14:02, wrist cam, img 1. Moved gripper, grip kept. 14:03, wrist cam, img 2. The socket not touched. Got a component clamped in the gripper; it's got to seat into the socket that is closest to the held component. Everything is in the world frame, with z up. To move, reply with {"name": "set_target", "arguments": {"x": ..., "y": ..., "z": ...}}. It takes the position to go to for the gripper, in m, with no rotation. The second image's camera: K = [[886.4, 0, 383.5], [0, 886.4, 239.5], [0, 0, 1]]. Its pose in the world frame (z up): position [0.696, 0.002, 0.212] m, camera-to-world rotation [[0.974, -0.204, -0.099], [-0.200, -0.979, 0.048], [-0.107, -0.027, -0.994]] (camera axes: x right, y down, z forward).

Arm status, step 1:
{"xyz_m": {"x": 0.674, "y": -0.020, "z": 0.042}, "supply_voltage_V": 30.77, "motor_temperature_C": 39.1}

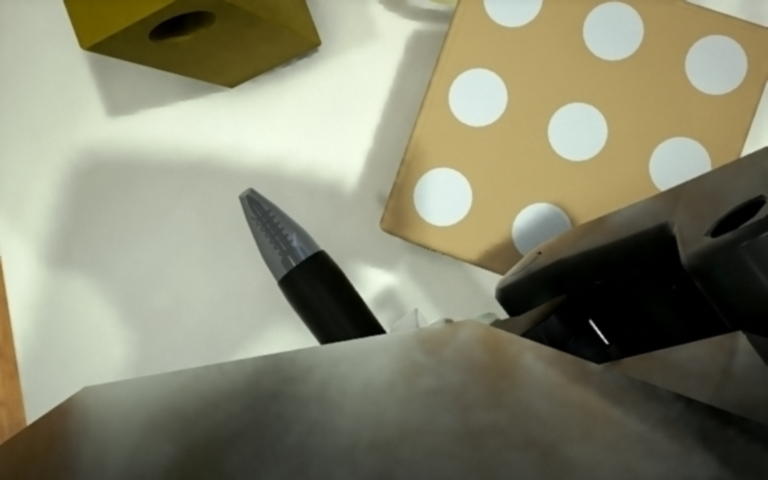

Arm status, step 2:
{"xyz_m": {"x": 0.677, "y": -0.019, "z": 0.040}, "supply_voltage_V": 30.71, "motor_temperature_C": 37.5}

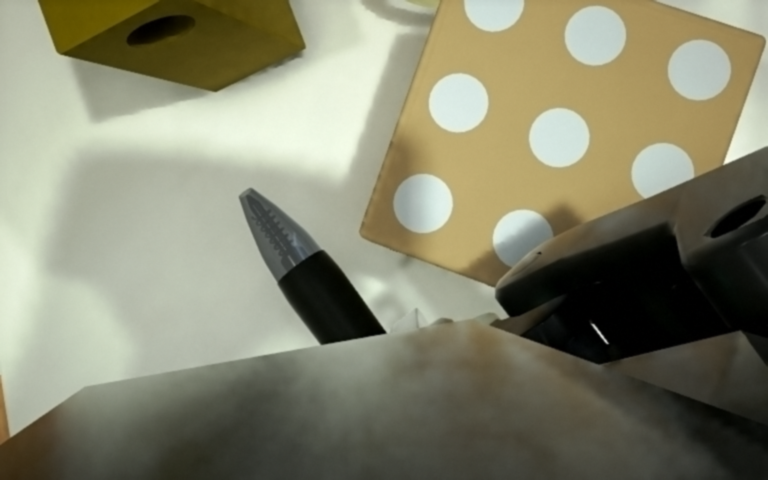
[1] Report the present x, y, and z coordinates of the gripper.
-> {"x": 0.677, "y": -0.019, "z": 0.040}
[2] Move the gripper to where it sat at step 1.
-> {"name": "set_target", "arguments": {"x": 0.674, "y": -0.020, "z": 0.042}}
